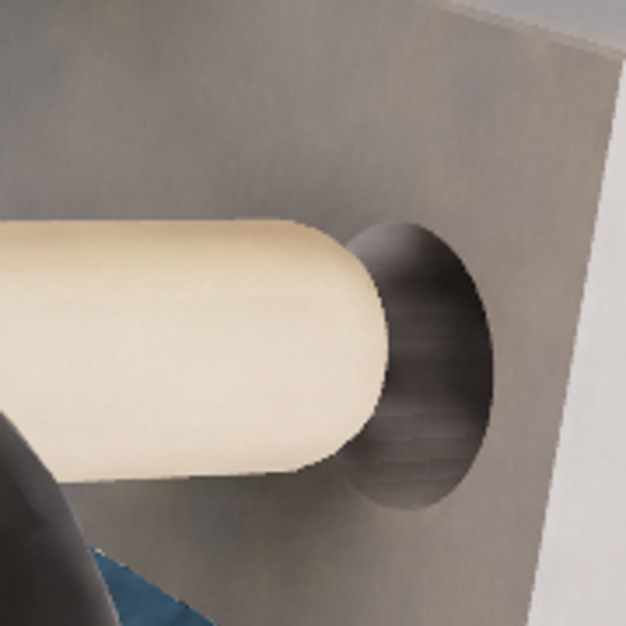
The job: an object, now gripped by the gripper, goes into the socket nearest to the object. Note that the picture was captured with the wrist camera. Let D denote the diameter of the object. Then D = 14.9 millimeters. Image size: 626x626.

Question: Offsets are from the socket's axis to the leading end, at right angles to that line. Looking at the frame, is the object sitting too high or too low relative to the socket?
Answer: Too high
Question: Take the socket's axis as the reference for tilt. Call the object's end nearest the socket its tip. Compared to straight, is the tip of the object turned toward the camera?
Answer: Yes
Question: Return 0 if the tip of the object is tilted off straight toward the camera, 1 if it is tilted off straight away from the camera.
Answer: 0
